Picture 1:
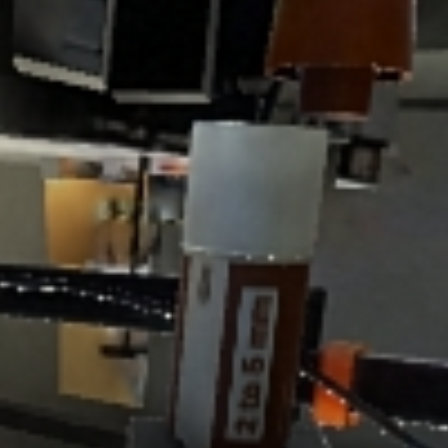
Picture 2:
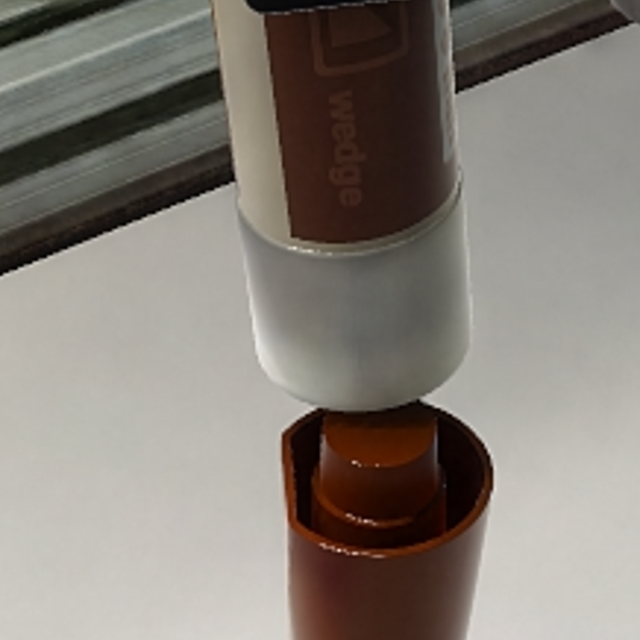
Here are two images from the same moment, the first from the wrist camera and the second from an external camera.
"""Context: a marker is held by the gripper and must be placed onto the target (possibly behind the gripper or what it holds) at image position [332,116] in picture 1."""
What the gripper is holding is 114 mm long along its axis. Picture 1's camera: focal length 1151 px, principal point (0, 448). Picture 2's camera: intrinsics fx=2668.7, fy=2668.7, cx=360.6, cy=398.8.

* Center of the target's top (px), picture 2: (380, 426)
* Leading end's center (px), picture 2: (364, 339)
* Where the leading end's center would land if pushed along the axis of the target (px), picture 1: (261, 113)
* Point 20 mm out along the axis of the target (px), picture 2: (381, 233)
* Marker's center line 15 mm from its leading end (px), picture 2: (350, 196)
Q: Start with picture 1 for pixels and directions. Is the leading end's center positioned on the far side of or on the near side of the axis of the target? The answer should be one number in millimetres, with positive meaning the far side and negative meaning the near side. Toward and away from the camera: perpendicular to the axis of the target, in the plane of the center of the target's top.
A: 0
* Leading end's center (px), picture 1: (260, 124)
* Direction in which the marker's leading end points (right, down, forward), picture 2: [0.08, 0.73, 0.68]
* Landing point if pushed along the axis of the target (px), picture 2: (364, 351)
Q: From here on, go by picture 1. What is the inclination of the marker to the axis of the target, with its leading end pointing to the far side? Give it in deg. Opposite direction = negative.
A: -4.5
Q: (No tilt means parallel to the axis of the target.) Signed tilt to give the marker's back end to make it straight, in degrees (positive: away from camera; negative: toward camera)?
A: -4.5°
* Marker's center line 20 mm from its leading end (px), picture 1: (244, 275)
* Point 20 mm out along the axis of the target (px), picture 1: (314, 270)
